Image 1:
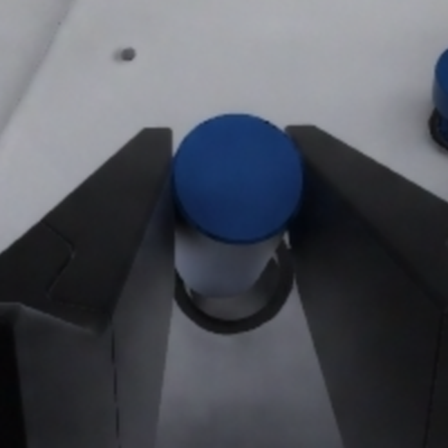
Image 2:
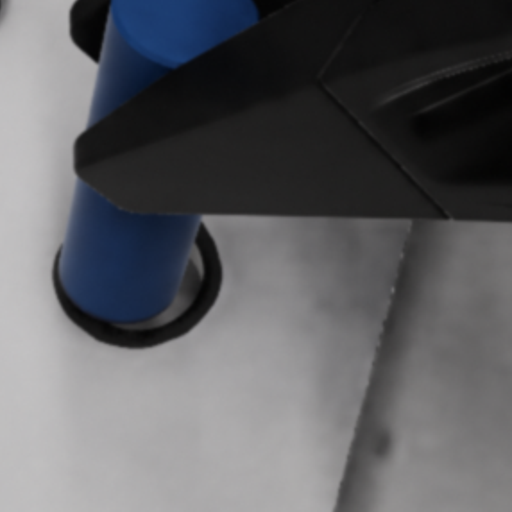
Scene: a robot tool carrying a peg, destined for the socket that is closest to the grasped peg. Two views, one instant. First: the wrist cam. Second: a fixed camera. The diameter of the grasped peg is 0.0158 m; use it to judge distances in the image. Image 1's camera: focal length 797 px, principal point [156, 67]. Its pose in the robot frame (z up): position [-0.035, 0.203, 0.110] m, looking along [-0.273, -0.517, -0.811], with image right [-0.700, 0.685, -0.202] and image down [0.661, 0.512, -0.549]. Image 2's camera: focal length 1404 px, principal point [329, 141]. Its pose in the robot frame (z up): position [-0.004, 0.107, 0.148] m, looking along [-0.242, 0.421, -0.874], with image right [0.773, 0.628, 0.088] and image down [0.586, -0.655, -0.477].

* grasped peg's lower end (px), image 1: [219, 252]
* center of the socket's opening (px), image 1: [230, 270]
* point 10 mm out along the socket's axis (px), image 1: [223, 250]
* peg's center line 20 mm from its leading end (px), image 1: [225, 228]
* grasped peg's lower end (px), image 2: [119, 274]
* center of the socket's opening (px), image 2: [139, 269]
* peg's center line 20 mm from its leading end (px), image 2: [143, 181]
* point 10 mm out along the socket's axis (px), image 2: [136, 238]
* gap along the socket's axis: 2.7 mm
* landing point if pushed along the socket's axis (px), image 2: [120, 282]
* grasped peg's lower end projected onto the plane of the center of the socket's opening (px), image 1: [221, 257]
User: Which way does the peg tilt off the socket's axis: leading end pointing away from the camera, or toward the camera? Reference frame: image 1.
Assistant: away
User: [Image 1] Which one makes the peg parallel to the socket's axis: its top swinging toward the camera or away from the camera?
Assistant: away
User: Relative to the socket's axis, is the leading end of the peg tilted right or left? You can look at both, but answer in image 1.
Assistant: left
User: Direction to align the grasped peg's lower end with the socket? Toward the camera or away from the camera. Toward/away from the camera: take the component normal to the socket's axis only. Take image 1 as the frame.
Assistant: toward
